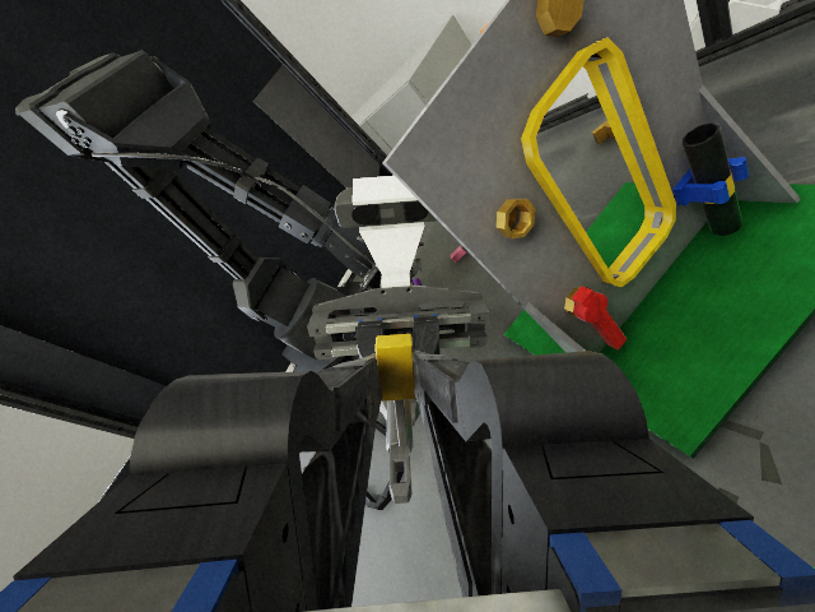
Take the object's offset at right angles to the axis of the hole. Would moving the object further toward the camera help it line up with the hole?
No
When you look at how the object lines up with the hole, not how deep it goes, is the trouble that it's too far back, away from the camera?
No
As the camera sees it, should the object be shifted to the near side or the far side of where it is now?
the far side
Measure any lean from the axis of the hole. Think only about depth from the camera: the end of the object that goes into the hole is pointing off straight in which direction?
Toward the camera
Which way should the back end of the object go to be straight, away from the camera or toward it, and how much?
Toward the camera, 2.8 degrees.
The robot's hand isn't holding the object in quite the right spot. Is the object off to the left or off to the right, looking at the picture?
It's off to the right.
